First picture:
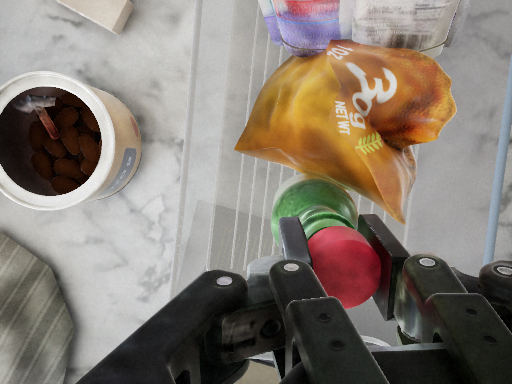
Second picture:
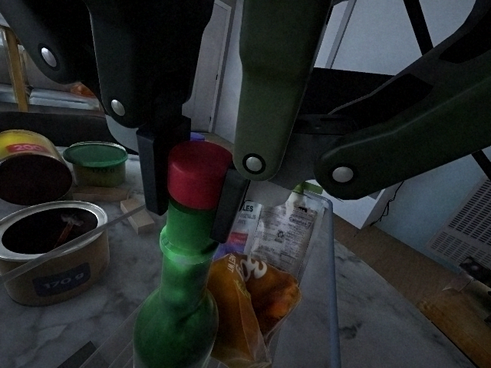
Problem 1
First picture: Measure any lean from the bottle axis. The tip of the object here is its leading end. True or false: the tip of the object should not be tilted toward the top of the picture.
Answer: True

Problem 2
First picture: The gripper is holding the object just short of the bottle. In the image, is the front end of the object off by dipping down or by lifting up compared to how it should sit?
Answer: up

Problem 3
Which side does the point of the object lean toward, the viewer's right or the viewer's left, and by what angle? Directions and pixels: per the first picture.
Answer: The viewer's left, 6.7°
